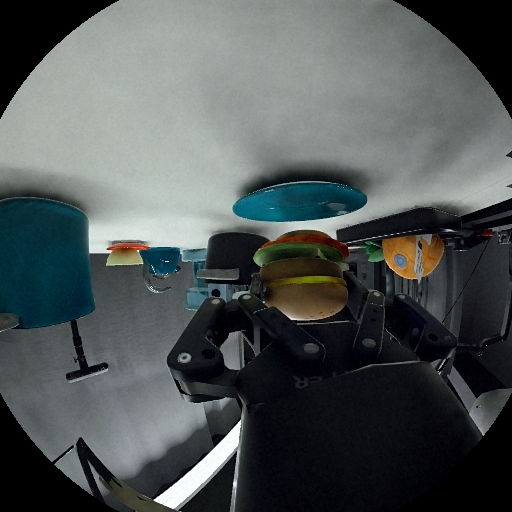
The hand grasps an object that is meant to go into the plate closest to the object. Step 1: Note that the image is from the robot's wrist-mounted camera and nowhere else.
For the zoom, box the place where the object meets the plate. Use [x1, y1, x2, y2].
[150, 140, 400, 390]
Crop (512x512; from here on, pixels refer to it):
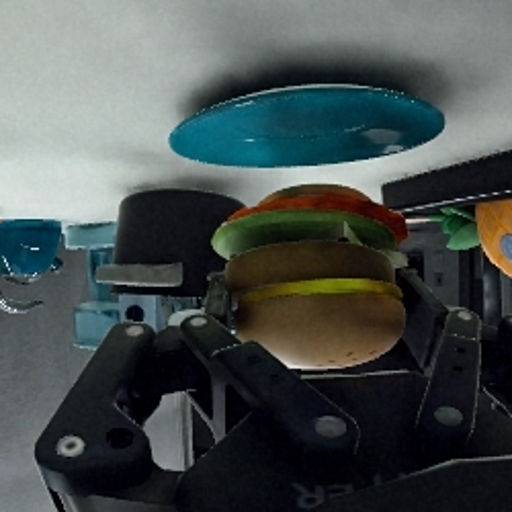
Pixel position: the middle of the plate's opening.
x=307, y=141
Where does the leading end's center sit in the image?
x=314, y=207
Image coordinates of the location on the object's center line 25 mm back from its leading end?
x=316, y=264
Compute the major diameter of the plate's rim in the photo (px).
262
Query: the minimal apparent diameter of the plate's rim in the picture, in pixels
67
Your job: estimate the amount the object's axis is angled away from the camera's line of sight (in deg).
66
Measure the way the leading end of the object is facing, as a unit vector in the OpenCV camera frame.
[0.03, -0.94, 0.34]
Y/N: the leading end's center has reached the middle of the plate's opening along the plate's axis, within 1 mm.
No
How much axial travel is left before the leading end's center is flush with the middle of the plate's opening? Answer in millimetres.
21.7 mm
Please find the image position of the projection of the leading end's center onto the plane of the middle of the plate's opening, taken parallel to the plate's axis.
x=310, y=157
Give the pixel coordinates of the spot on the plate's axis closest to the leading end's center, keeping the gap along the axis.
x=312, y=201
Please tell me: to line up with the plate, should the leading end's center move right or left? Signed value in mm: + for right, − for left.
-0.6
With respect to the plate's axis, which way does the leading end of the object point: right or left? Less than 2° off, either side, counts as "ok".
ok
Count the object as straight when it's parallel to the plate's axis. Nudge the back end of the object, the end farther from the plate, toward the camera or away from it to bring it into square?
Away from it
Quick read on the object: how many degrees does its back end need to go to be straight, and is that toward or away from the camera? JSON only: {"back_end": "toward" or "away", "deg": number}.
{"back_end": "away", "deg": 19}
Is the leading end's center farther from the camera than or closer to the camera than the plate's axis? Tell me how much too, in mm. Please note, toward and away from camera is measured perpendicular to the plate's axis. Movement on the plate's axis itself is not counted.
Unclear from this view: probably between 25.0 mm farther and 39.0 mm farther. A closer look or another angle would help.
